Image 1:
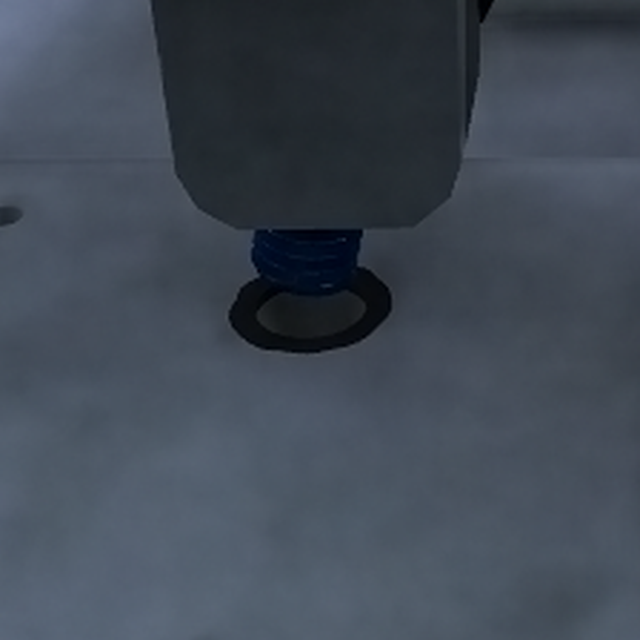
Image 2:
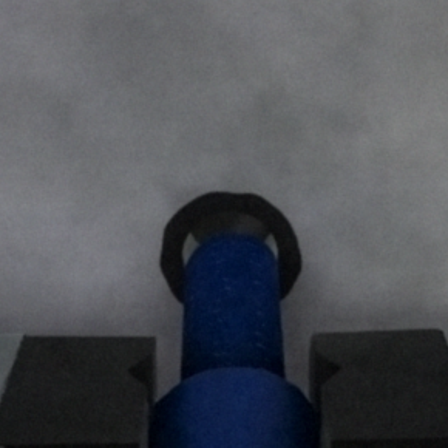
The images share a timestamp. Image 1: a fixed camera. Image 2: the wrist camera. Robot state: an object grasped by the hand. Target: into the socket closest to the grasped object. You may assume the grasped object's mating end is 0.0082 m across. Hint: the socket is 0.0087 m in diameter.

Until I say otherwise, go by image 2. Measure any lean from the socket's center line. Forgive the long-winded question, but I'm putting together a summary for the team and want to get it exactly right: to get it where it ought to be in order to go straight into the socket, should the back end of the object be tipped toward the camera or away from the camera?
Toward
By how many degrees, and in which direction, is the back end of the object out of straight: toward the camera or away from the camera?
11°, away from the camera
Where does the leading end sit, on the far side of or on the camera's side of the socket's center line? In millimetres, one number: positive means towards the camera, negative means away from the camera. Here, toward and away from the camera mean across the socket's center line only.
0.5
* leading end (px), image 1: [302, 267]
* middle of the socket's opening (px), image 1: [310, 306]
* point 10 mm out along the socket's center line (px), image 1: [302, 190]
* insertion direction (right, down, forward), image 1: [0.11, 0.73, 0.68]
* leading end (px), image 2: [231, 267]
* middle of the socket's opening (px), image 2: [230, 256]
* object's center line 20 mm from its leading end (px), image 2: [233, 435]
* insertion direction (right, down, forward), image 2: [-0.02, -0.17, 0.99]
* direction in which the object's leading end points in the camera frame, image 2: [-0.04, -0.36, 0.93]
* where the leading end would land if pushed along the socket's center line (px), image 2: [231, 251]
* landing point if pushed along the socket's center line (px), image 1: [305, 304]
